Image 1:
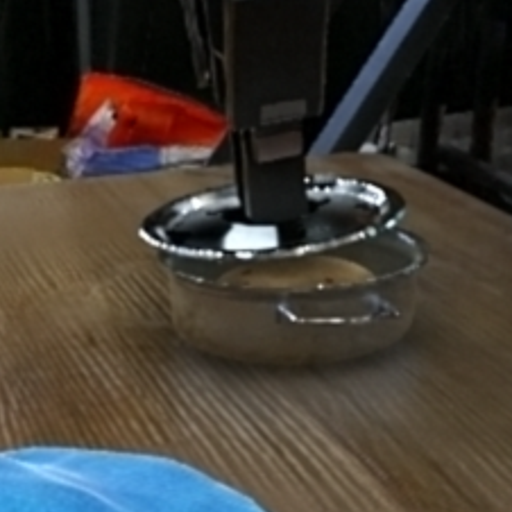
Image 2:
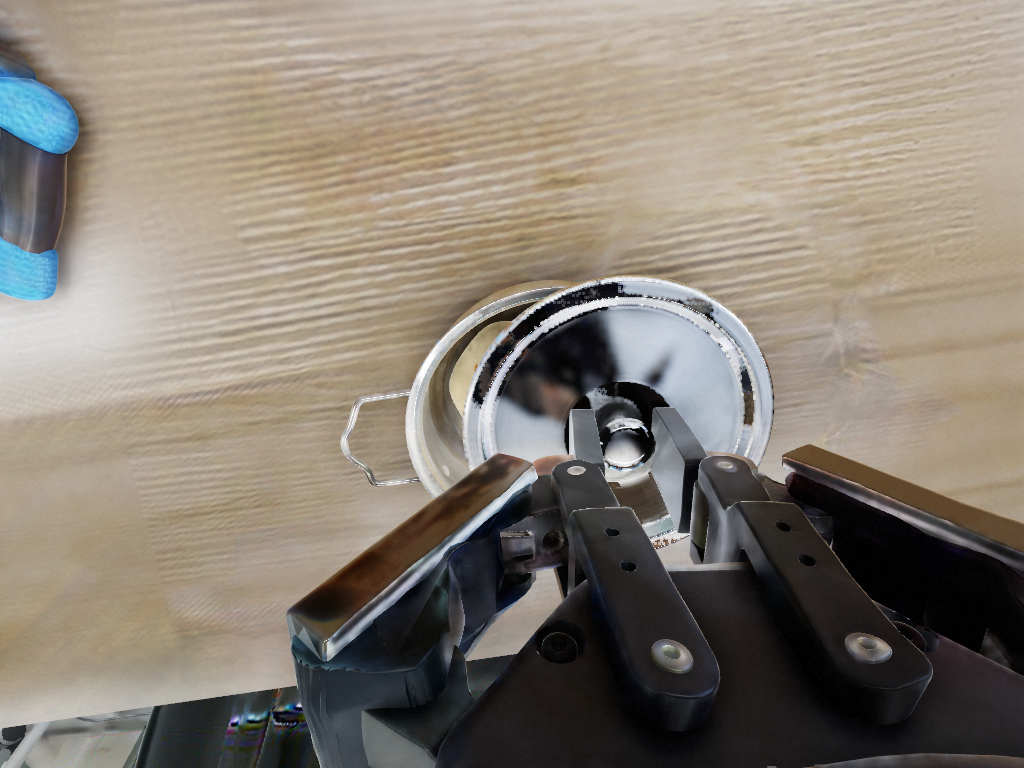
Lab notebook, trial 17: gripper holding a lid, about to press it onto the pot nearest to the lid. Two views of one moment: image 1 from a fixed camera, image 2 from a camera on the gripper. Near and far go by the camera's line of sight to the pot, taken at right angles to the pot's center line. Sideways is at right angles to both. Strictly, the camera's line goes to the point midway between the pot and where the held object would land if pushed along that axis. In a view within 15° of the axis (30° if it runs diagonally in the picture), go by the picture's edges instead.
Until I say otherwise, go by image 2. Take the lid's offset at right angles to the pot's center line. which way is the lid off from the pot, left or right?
right

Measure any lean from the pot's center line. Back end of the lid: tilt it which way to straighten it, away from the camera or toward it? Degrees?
Away from the camera, 5°

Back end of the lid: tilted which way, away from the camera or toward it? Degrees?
Toward the camera, 5°
